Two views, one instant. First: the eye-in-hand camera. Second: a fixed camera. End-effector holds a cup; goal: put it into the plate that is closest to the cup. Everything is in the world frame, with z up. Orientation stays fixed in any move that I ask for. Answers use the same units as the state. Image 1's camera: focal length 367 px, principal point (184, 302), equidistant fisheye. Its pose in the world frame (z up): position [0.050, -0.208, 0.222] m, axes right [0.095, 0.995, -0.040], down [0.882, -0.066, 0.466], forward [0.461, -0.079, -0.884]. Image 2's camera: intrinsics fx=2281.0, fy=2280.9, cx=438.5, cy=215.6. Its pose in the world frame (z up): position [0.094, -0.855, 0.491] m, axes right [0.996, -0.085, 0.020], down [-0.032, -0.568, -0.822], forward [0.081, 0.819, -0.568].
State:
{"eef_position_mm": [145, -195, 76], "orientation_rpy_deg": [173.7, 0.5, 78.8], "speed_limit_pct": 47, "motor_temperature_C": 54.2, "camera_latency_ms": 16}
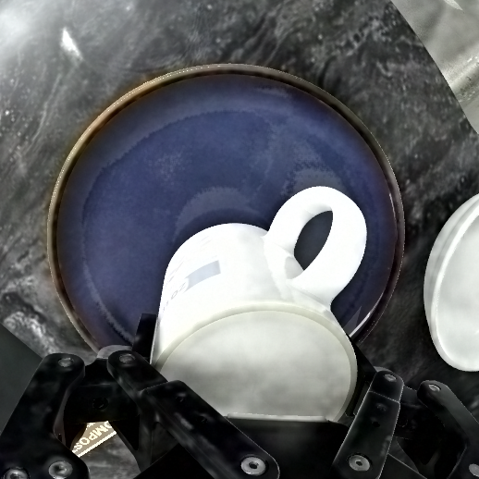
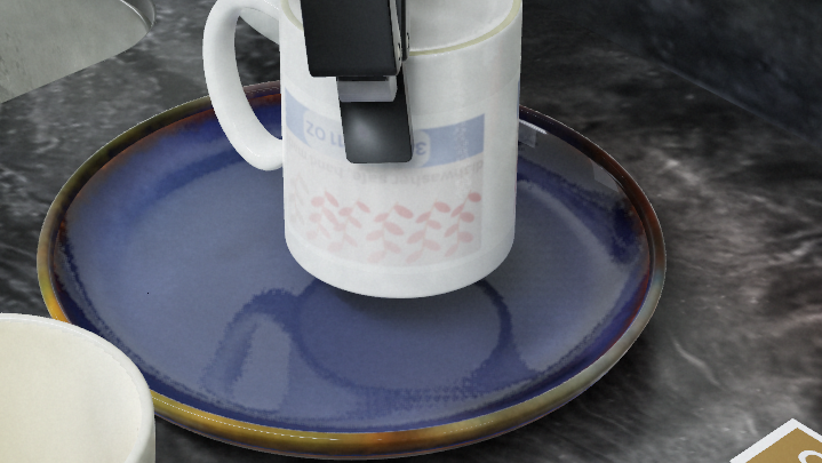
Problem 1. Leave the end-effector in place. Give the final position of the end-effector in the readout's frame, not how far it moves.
[145, -195, 76]

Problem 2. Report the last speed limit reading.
47%
